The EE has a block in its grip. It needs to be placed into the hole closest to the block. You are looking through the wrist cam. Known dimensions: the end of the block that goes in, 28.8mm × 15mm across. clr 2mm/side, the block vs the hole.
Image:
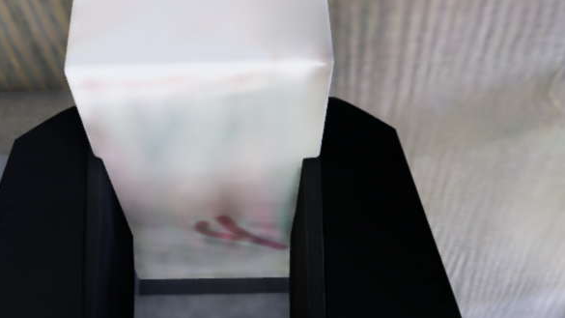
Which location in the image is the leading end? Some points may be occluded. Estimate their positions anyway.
(218, 240)
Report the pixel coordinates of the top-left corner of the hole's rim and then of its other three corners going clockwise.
(131, 196), (306, 192), (313, 292), (128, 295)
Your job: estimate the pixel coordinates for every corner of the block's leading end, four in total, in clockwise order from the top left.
(141, 205), (296, 202), (301, 278), (137, 280)
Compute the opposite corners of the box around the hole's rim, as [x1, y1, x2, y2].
[128, 192, 313, 295]
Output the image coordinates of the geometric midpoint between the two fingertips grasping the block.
(212, 142)
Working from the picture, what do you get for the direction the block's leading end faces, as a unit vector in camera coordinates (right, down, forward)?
[0.06, 0.50, 0.86]
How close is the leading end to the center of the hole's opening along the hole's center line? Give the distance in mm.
1.3 mm
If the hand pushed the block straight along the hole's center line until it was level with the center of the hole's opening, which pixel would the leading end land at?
(218, 242)
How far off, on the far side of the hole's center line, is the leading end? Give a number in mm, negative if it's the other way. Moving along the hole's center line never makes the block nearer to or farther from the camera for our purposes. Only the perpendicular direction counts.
0.0
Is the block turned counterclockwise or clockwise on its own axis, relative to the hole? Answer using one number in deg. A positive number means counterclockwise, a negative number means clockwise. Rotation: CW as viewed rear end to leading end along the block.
0
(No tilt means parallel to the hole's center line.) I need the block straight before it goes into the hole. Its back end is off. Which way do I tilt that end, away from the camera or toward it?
Toward the camera.
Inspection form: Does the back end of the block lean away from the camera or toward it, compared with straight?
The back end leans 7° away from the camera.
